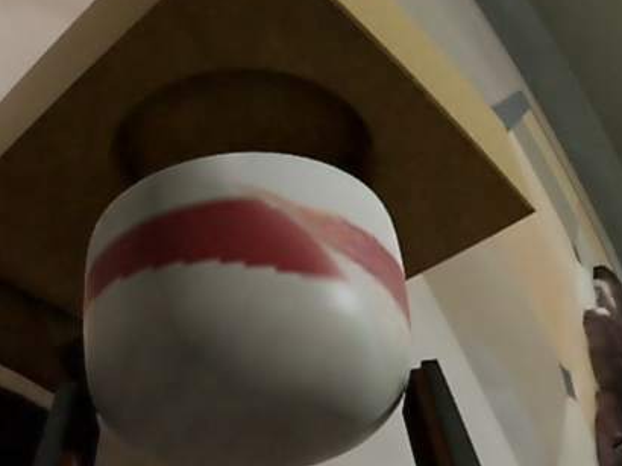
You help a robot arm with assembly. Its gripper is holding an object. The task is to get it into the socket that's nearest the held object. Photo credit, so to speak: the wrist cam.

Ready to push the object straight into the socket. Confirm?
Not yet. Swing the object's rear end 3 deg left, pivoting on its leading end. Shift the object 3.3 mm away from the camera. Then slide it straight in.
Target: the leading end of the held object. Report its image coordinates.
[242, 259]
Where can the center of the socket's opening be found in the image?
[241, 175]
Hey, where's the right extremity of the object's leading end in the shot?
[390, 250]
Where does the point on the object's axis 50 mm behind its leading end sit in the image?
[254, 446]
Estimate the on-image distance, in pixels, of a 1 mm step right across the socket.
3.5
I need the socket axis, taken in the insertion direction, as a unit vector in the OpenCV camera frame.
[0.04, -0.73, 0.68]
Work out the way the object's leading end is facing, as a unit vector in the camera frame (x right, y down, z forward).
[-0.01, -0.72, 0.69]
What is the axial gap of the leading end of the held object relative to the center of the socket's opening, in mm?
32.2 mm
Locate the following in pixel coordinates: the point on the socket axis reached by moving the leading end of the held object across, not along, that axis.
[242, 267]
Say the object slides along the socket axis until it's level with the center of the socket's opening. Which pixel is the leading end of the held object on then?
[241, 168]
